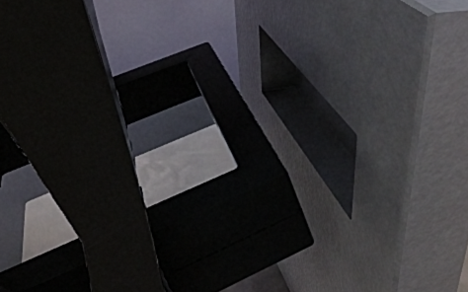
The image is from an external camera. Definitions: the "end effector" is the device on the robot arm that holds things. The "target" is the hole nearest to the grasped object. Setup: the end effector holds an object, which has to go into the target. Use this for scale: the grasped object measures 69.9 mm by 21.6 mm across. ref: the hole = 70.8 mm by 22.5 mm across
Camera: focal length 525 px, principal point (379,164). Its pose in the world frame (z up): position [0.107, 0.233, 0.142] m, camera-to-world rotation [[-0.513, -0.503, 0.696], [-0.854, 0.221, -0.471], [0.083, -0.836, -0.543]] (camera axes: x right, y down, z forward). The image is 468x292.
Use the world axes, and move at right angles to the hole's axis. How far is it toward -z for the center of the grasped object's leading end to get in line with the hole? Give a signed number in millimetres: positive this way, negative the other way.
-1
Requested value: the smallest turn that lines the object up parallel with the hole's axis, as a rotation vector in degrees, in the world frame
[17, -1, 0]
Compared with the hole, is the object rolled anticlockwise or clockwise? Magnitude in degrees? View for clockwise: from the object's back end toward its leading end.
Clockwise, 0.7°
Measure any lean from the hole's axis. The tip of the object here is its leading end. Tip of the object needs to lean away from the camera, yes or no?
Yes
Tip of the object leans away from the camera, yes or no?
No
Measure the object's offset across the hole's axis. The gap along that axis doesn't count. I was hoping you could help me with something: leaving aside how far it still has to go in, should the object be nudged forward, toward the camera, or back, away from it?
back
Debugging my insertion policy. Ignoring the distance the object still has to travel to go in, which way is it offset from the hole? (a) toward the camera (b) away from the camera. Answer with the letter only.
a
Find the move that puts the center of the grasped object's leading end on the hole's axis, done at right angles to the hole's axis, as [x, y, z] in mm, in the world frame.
[4.1, -0.3, 1.4]
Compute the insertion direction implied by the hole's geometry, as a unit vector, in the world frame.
[-0.07, -1.00, 0.00]
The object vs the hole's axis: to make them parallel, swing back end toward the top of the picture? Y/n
Yes
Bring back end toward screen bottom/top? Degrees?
Toward screen top, 14.4°
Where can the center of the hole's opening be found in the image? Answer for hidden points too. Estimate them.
(298,108)
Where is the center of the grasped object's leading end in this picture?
(254,128)
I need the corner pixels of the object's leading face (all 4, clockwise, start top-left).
(208,40), (288,171), (316,244), (234,102)
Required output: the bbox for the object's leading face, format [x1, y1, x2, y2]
[208, 40, 316, 244]
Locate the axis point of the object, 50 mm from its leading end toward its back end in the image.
(48,215)
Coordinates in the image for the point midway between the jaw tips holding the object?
(115,217)
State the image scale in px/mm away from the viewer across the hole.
1.1
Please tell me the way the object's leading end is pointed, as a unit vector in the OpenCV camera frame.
[0.88, -0.41, 0.24]
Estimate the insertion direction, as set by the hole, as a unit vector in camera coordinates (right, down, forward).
[0.89, -0.18, 0.42]
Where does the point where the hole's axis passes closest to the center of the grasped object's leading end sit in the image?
(250,115)
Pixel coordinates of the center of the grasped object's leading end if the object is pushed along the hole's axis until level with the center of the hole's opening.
(303,120)
